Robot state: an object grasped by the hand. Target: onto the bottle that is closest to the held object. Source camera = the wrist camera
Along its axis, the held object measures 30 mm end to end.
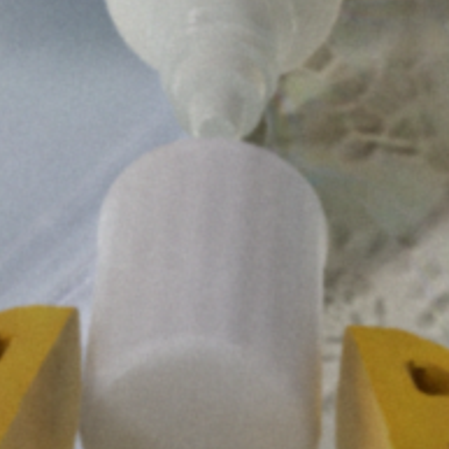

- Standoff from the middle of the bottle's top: 30 mm
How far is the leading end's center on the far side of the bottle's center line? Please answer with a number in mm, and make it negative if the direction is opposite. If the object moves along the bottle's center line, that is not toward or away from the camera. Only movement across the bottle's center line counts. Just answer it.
-6
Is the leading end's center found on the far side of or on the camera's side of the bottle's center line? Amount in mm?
6 mm to the camera's side
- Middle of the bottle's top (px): (216, 131)
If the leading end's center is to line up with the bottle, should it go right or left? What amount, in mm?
0 mm
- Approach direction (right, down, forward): [0.05, -0.46, 0.89]
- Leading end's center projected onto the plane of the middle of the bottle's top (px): (221, 95)
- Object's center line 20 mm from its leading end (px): (203, 358)
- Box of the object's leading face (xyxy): [99, 134, 326, 327]
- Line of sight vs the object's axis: 34°
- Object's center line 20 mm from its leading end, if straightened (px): (203, 372)
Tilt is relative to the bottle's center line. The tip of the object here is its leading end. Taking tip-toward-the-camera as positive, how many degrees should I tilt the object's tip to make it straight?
4 degrees
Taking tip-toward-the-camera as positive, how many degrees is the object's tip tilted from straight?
-4 degrees
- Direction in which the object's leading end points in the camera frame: [0.06, -0.39, 0.92]
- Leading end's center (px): (212, 234)
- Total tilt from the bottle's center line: 4°
